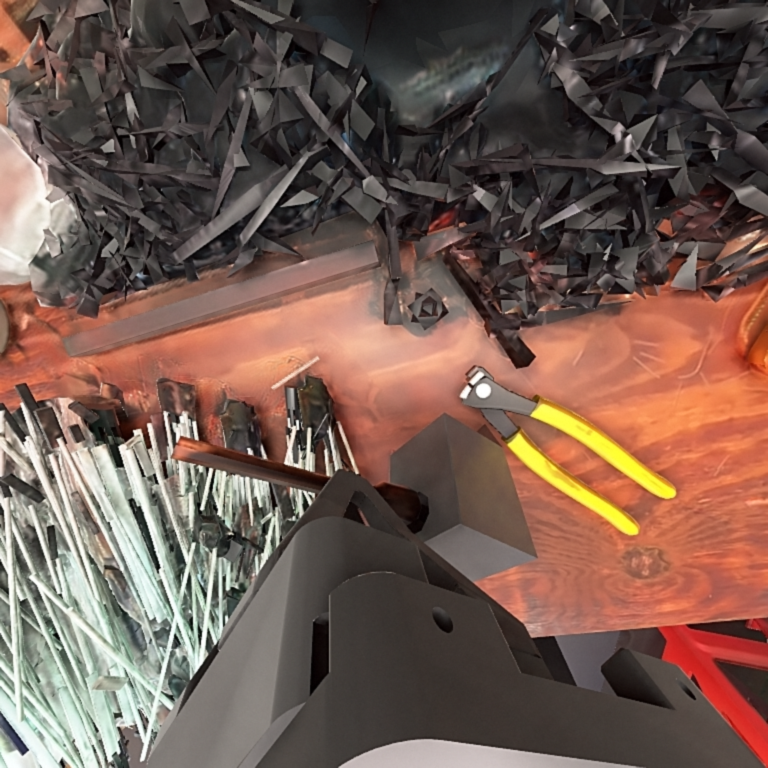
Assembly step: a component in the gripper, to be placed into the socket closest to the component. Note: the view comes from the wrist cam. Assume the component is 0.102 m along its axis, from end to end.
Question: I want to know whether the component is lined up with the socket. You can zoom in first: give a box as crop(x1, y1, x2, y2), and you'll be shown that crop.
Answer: crop(290, 420, 440, 570)
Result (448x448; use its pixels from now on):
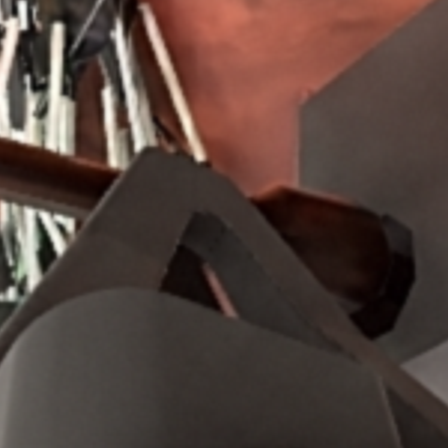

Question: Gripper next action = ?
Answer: Tilt the component's rear end 7° toward the top of the picture and 3° to the far side, pivoting on its leading end. Shift the component 1.8 mm toward the bottom of the picture. Then guide it straight in.

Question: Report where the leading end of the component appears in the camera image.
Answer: x=368, y=263

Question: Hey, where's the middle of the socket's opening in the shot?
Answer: x=373, y=278

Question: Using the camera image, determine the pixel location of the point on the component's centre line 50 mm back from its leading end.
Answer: x=84, y=189

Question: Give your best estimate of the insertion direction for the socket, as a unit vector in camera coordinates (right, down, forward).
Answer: [0.80, 0.48, 0.37]

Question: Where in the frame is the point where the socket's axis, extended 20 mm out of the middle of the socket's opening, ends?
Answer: x=271, y=234

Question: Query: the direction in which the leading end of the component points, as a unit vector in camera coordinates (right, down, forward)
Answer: [0.81, 0.37, 0.45]

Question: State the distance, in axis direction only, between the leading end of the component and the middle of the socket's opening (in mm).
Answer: 1.4 mm

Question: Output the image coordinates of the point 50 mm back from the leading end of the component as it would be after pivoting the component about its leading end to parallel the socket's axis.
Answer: x=94, y=143

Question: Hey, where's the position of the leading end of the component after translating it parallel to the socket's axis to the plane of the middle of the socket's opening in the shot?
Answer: x=375, y=266
